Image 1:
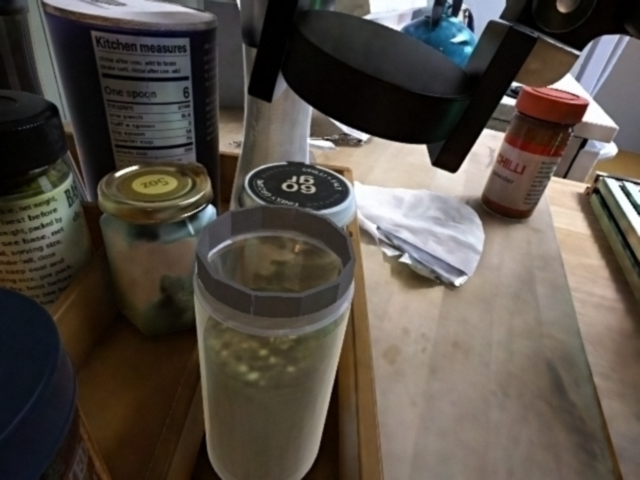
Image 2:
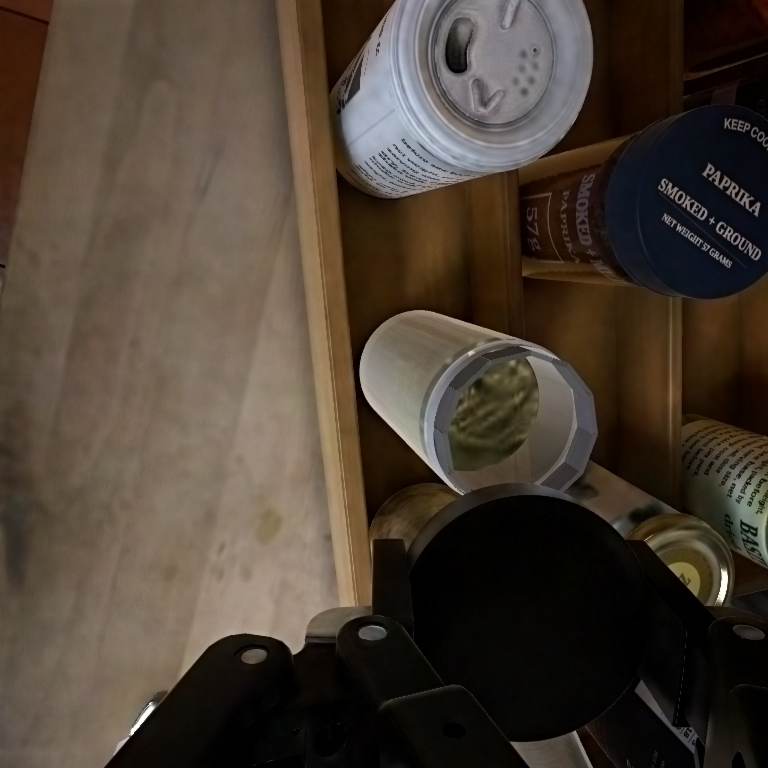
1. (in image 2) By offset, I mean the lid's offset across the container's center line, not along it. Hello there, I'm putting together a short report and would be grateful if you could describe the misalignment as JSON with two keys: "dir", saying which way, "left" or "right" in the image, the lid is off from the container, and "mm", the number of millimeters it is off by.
{"dir": "left", "mm": 18.0}

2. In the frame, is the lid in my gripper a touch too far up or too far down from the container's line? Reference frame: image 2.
down

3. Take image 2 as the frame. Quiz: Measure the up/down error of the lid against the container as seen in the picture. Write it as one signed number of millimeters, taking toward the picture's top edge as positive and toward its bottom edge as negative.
-25.5 mm

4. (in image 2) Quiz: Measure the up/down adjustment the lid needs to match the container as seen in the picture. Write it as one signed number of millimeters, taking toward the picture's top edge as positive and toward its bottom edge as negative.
+25.5 mm

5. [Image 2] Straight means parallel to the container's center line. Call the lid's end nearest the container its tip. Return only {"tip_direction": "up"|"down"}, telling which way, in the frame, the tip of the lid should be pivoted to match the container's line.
{"tip_direction": "up"}

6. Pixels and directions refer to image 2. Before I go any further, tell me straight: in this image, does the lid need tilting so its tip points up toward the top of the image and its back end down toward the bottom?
Yes

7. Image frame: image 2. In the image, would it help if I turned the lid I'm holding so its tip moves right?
No
